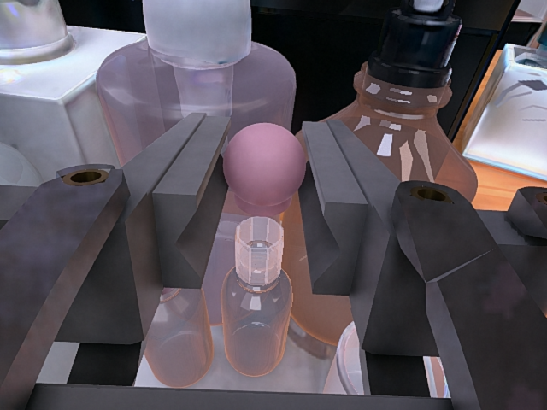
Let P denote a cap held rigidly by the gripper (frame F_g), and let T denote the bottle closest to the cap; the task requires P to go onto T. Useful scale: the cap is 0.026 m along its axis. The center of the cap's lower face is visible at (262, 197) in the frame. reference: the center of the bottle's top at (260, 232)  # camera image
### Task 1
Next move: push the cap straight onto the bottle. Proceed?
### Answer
Yes. It's lined up and straight, so slide it straight on.
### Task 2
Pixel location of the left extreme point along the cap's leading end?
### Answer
(233, 195)
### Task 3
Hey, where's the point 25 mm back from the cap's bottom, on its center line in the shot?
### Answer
(266, 130)
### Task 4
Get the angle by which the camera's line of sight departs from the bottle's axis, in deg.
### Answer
43 degrees
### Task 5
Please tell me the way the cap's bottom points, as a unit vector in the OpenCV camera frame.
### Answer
[-0.06, 0.74, 0.67]
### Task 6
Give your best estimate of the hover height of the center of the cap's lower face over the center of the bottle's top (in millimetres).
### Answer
16.9 mm
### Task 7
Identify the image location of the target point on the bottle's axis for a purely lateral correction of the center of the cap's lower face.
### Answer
(261, 197)
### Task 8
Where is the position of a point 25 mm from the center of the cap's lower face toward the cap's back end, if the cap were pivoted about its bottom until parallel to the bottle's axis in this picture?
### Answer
(266, 130)
